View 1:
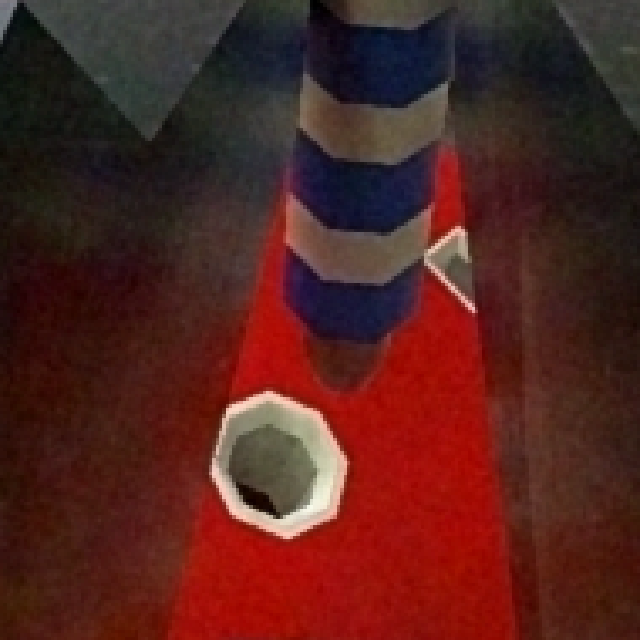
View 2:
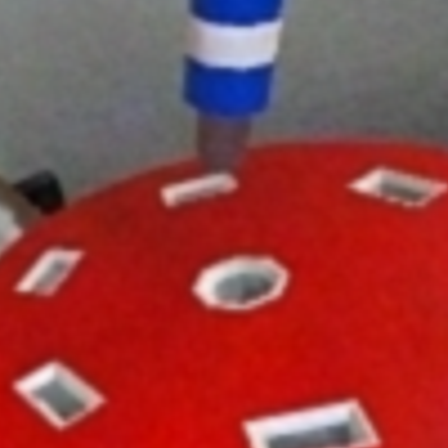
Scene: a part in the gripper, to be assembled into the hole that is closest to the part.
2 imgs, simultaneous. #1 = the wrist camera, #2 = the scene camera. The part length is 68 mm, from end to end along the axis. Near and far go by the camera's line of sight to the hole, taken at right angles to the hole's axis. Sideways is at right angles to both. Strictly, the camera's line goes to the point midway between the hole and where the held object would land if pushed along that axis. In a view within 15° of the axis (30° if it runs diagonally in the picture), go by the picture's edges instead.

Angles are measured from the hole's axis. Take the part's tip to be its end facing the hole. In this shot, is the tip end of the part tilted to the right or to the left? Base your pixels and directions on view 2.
It's tilted to the left.
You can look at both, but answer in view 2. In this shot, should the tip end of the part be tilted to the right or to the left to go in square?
It should be tilted to the right.
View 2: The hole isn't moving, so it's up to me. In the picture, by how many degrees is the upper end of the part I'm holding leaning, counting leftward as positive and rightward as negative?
-15.2°
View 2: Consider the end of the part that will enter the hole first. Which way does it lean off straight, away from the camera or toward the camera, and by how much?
Away from the camera, 4.6°
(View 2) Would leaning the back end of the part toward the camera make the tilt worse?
Yes
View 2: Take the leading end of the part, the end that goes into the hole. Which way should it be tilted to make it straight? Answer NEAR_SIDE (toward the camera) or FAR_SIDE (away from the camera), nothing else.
NEAR_SIDE
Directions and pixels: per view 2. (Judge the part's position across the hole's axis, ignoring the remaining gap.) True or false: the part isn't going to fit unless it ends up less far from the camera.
True
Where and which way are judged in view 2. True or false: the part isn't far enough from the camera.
False
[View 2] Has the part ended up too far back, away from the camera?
Yes
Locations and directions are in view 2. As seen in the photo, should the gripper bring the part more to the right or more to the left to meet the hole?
It should bring it more to the left.
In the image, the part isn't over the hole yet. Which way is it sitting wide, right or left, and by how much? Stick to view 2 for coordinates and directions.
Right, 0.7 mm
